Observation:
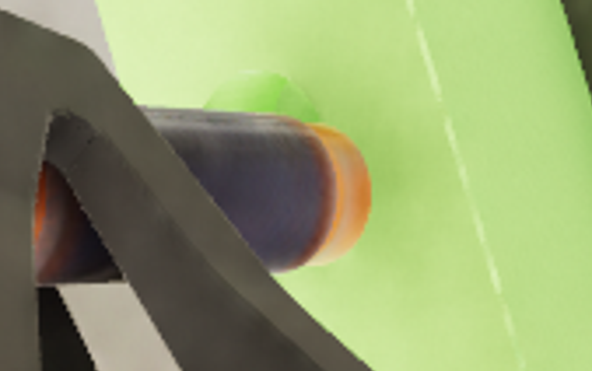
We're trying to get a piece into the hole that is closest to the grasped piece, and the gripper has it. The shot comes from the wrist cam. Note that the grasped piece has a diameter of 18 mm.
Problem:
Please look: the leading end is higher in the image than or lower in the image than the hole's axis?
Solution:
lower
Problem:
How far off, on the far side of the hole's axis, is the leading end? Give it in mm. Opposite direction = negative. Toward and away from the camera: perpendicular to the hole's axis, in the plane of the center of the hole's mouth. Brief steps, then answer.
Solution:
Leading end at (315, 194), hole at (260, 149)
Gap along the axis ≈ 8.3 mm
Pushed straight in, it lands at (354, 184)
Its miss has a component of 83.6 px closer to the camera
Scale that way ≈ 6.7 px/mm
Offset = 83.6 / 6.7 = 12.5 mm
Answer: -12.5
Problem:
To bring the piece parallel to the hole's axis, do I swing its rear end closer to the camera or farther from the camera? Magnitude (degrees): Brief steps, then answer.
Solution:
If it were straight, the piece would be seen about 35° from end-on
It's seen about 37° from end-on
Its rear end leans 37 - 35 = 2° farther from the camera, so its leading end points closer to the camera
Answer: closer, 2 deg
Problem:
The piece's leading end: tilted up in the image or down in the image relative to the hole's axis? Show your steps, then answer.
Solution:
Leading end at (315, 194)
30 mm back along its center line: (138, 193)
If it were straight, that would be at (150, 238)
The difference has a component of 46.2 px up in the image
At about 9.8 px/mm, that's 46.2 / 9.8 = 4.7 mm
Its rear end leans asin(4.7 / 30) = 9° that way, so its leading end points down in the image
Answer: down
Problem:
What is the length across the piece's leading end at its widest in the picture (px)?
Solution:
141 px
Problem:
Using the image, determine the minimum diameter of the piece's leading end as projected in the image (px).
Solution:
113 px
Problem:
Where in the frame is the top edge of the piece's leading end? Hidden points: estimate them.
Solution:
(306, 124)
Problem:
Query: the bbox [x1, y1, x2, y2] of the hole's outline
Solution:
[197, 70, 326, 226]
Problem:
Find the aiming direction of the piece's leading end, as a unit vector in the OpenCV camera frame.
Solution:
[0.66, 0.00, 0.75]
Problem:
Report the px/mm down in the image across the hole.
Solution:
8.1
